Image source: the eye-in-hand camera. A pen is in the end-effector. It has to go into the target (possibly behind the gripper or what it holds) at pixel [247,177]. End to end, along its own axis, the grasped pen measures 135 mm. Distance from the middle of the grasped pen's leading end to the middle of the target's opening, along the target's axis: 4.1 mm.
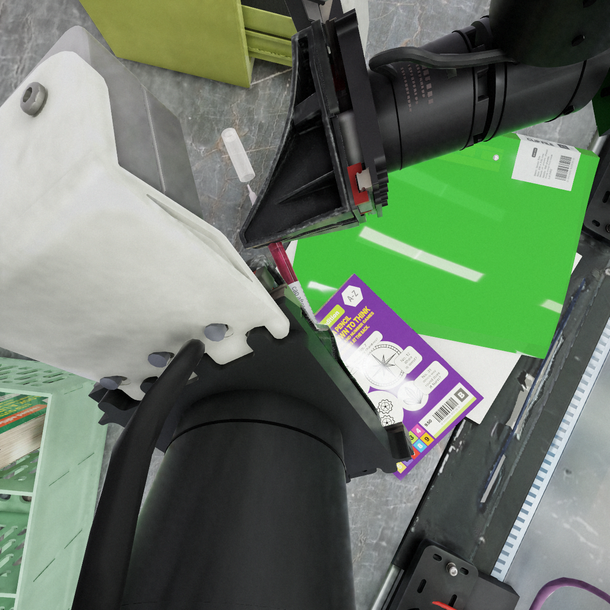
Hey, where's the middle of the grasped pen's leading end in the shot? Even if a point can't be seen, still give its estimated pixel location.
(247, 184)
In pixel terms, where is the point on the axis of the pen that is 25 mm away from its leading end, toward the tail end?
(262, 217)
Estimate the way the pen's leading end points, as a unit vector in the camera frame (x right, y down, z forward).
[-0.41, -0.91, 0.02]
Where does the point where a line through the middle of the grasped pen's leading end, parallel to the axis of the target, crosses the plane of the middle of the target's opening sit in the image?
(245, 179)
